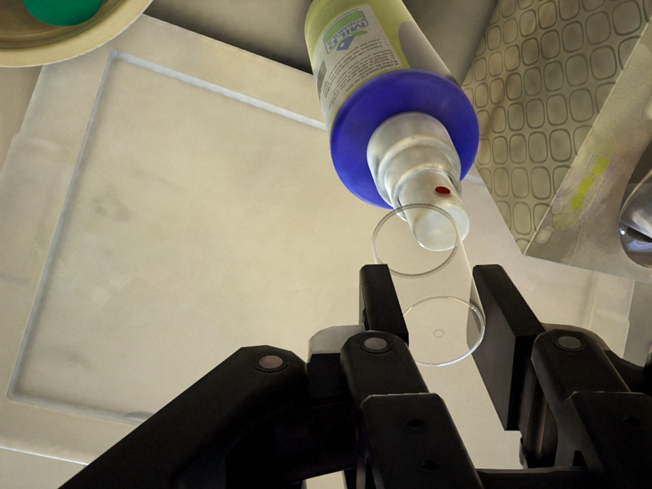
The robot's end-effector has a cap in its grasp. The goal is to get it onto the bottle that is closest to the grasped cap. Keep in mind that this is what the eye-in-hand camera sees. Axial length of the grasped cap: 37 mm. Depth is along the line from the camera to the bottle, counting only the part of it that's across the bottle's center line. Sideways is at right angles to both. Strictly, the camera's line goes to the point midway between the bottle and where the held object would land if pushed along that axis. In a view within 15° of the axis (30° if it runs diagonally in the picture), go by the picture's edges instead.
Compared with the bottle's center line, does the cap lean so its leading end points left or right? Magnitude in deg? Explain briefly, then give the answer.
Leading end at (415, 241)
30 mm back along its center line: (433, 313)
If it were straight, that would be at (441, 312)
The difference has a component of 7.2 px left
At about 4.43 px/mm, that's 7.2 / 4.43 = 1.6 mm
Its rear end leans asin(1.6 / 30) = 3° that way, so its leading end points right
Answer: 3° right
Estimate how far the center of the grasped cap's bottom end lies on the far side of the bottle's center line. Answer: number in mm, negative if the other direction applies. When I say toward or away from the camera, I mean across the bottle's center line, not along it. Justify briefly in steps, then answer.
Leading end at (415, 241), bottle at (442, 228)
Gap along the axis ≈ 9.3 mm
Pushed straight on, it lands at (408, 222)
Its miss has a component of 17.6 px closer to the camera
Scale that way ≈ 3.02 px/mm
Offset = 17.6 / 3.02 = 5.8 mm
Answer: -5.8
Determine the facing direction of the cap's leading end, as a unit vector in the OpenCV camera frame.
[-0.04, -0.55, 0.83]
